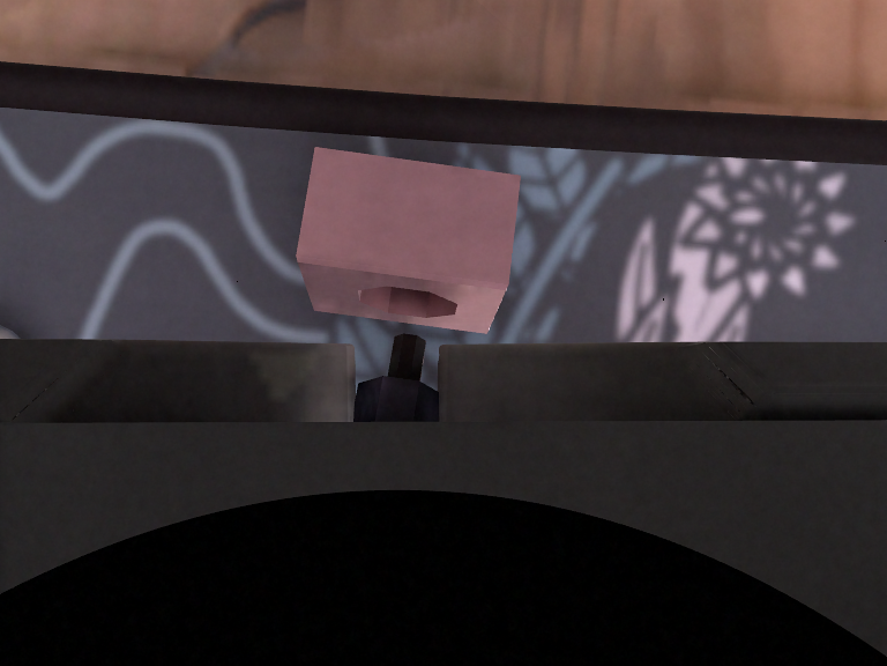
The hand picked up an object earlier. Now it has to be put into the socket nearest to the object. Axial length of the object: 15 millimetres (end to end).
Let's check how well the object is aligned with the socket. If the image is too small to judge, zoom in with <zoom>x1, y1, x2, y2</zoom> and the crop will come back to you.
<zoom>270, 210, 500, 440</zoom>
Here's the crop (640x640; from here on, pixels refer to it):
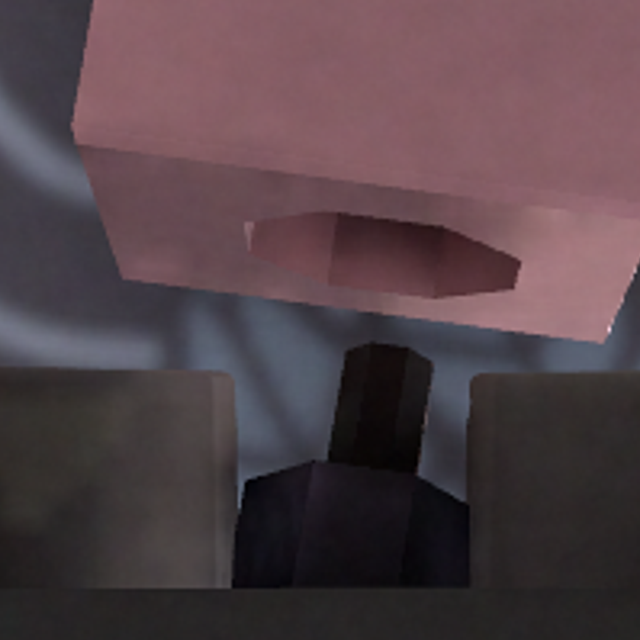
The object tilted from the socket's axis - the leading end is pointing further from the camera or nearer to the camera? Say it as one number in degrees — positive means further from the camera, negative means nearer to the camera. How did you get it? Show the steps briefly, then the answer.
If it were straight, the object would be seen about 77° from end-on
It's seen about 63° from end-on
Its back end leans 77 - 63 = 14° nearer to the camera, so its leading end points further from the camera
Final answer: 14
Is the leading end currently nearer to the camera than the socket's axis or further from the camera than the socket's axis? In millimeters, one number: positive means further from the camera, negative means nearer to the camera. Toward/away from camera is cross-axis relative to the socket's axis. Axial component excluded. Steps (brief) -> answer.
Leading end at (389, 365), socket at (382, 257)
Gap along the axis ≈ 2.9 mm
Pushed straight in, it lands at (399, 297)
Its miss has a component of 37.6 px further from the camera
Scale that way ≈ 6.34 px/mm
Offset = 37.6 / 6.34 = 5.9 mm
Final answer: 5.9
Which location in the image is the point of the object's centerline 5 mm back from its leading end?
(371, 472)
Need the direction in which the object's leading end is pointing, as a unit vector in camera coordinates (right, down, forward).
[0.13, -0.87, 0.47]
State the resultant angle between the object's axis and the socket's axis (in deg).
14
